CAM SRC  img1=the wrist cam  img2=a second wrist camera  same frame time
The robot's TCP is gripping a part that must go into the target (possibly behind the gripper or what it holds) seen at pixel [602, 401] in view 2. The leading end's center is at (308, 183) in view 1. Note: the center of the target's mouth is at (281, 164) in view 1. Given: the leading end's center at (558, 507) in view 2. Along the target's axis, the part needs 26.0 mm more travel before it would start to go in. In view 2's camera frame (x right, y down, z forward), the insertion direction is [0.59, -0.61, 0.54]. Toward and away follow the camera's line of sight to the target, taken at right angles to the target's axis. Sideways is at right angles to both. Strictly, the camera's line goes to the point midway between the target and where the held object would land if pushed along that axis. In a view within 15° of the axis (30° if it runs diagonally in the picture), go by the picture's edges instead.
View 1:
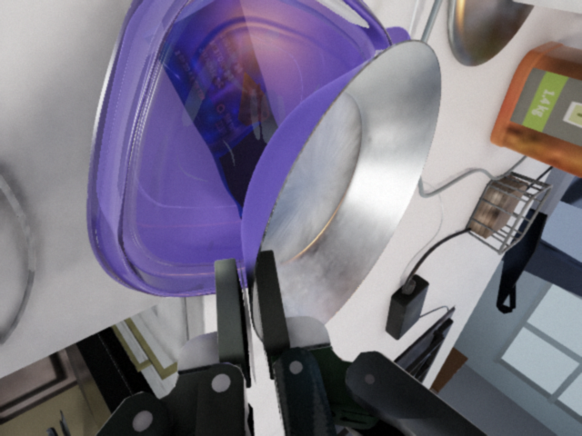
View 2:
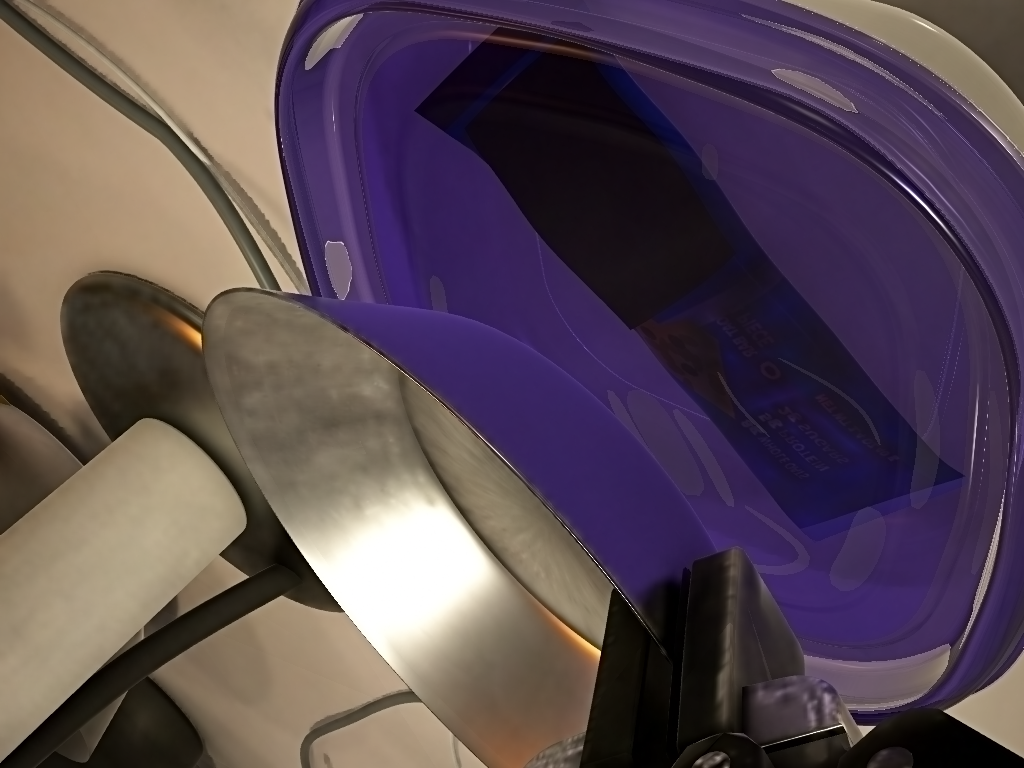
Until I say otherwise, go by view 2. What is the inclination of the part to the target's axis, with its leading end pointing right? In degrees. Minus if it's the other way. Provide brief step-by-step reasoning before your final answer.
Leading end at (558, 507)
20 mm back along its center line: (481, 577)
If it were straight, that would be at (493, 582)
The difference has a component of 12.4 px left
At about 5.68 px/mm, that's 12.4 / 5.68 = 2.2 mm
Its back end leans asin(2.2 / 20) = 6° that way, so its leading end points right
=> +6

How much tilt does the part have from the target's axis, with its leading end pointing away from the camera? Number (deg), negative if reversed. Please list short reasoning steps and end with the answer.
If it were straight, the part would be seen about 60° from end-on
It's seen about 68° from end-on
Its back end leans 68 - 60 = 8° away from the camera, so its leading end points toward the camera
=> -8
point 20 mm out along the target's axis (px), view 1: (308, 181)
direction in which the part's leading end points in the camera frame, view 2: [0.70, -0.58, 0.42]
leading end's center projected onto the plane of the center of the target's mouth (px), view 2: (633, 419)
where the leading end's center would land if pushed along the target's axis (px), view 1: (272, 160)
